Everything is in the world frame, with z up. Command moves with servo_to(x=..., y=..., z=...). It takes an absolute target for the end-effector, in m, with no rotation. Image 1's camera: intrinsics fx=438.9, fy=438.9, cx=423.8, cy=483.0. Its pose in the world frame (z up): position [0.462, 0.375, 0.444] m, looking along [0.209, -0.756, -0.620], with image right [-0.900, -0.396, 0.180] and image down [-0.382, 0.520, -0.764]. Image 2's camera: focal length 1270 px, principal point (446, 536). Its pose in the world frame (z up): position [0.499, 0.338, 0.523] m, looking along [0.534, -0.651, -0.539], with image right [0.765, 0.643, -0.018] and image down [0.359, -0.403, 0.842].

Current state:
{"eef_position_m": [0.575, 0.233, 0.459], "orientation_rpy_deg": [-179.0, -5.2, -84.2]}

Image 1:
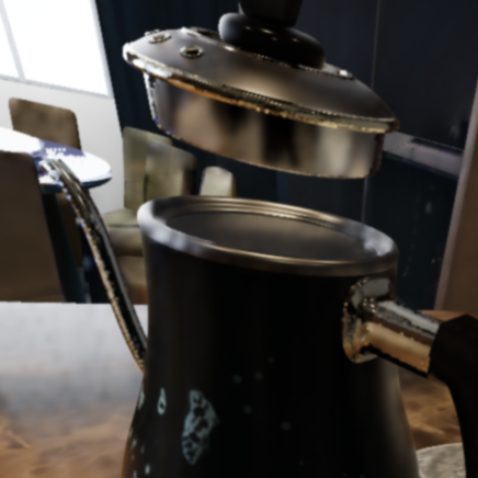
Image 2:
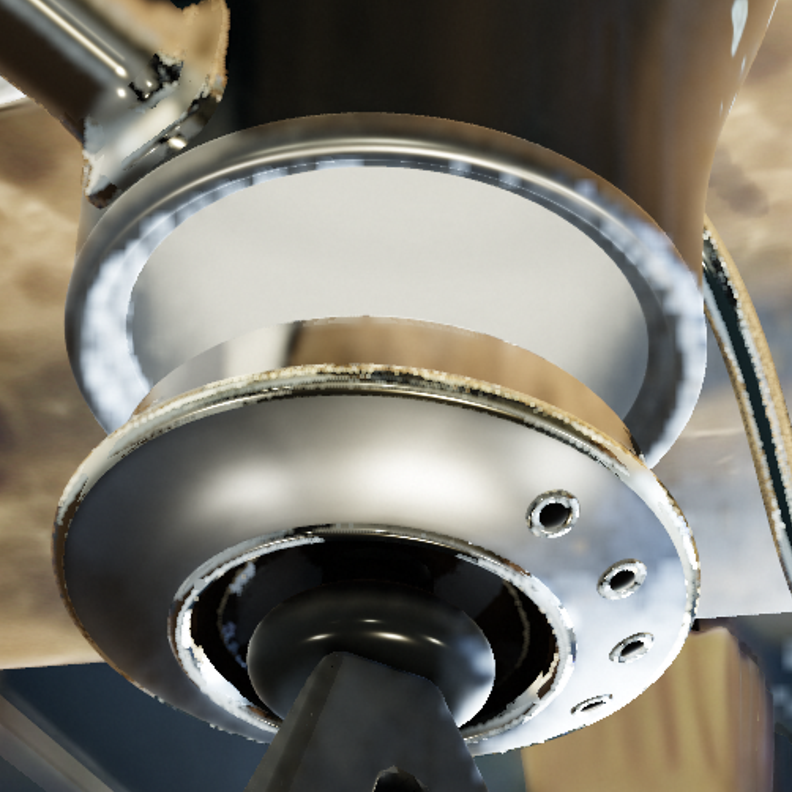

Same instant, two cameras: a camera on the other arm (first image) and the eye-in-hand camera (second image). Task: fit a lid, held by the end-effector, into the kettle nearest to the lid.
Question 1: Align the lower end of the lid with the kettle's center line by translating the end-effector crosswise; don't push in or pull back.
servo_to(x=0.577, y=0.229, z=0.459)
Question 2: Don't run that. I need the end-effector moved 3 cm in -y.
servo_to(x=0.575, y=0.203, z=0.459)
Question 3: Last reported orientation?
[-179.0, -5.2, -84.2]
